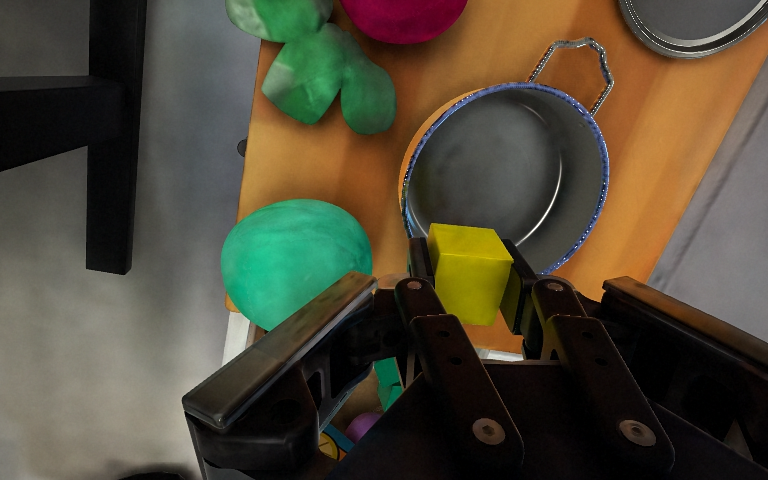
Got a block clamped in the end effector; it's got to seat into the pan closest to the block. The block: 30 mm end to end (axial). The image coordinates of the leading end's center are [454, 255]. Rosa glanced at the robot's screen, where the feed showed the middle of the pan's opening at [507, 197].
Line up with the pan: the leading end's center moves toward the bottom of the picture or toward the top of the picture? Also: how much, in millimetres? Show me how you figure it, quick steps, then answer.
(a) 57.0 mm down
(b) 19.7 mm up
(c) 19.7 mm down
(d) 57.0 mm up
Leading end at [454, 255], pan at [507, 197]
Gap along the axis ≈ 18.0 mm
Pushed straight in, it lands at [443, 240]
Its miss has a component of 40.1 px toward the bottom of the picture
Scale that way ≈ 2.04 px/mm
Offset = 40.1 / 2.04 = 19.7 mm
=> b
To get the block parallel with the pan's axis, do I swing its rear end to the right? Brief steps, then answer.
Leading end at [454, 255]
30 mm back along its center line: [473, 292]
If it were straight, that would be at [479, 290]
The difference has a component of 5.7 px to the left
At about 2.68 px/mm, that's 5.7 / 2.68 = 2.1 mm
Its rear end leans asin(2.1 / 30) = 4° that way, so its leading end points to the right
=> Yes
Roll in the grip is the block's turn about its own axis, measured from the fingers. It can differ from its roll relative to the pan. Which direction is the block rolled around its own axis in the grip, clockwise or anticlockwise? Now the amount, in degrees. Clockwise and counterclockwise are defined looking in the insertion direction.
Clockwise, 8 degrees
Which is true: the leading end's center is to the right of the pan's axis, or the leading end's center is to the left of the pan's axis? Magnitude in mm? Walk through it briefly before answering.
Leading end at [454, 255], pan at [507, 197]
Gap along the axis ≈ 18.0 mm
Pushed straight in, it lands at [443, 240]
Its miss has a component of 60.4 px to the left
Scale that way ≈ 2.08 px/mm
Offset = 60.4 / 2.08 = 29.0 mm
=> Left, 29.0 mm
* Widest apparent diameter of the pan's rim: 214 px
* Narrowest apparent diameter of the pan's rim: 182 px
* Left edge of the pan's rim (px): [406, 201]
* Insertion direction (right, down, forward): [-0.13, -0.38, 0.92]
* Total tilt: 5 degrees
